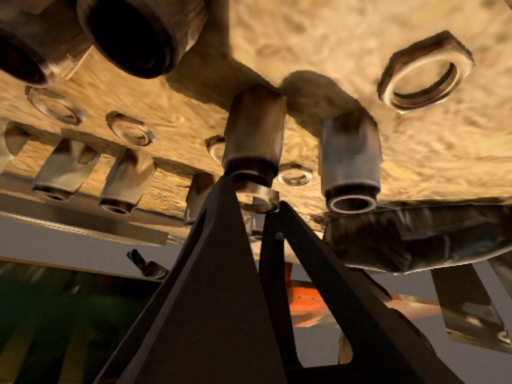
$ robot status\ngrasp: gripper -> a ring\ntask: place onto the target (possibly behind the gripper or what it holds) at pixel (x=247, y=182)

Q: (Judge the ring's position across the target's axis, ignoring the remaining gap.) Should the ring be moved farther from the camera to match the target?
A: No
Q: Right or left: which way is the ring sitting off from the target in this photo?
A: right
